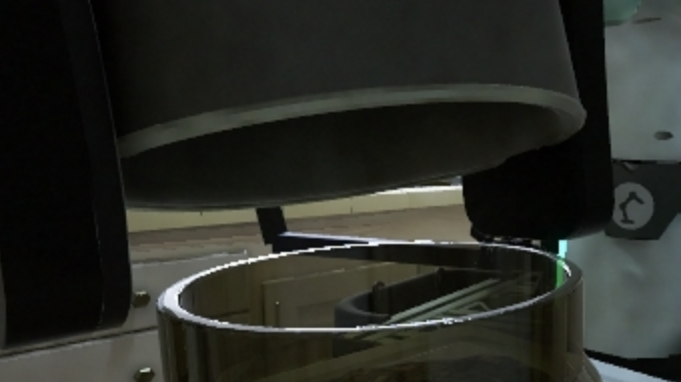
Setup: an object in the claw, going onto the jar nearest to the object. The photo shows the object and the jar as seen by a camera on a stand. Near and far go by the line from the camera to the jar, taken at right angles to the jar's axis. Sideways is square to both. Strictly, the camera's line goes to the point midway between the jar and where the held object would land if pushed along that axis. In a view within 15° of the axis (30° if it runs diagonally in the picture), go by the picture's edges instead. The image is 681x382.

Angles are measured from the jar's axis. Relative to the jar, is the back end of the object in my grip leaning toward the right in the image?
No
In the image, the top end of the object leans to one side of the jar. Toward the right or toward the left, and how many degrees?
Toward the left, 8°
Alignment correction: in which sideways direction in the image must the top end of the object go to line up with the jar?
Right
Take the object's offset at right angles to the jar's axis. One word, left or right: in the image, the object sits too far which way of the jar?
left
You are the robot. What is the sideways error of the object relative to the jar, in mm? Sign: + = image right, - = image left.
-2.2 mm
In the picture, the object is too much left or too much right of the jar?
Too much left
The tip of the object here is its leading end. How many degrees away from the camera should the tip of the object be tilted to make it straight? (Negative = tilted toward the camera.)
14°
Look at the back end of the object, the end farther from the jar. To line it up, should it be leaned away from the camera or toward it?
Toward it
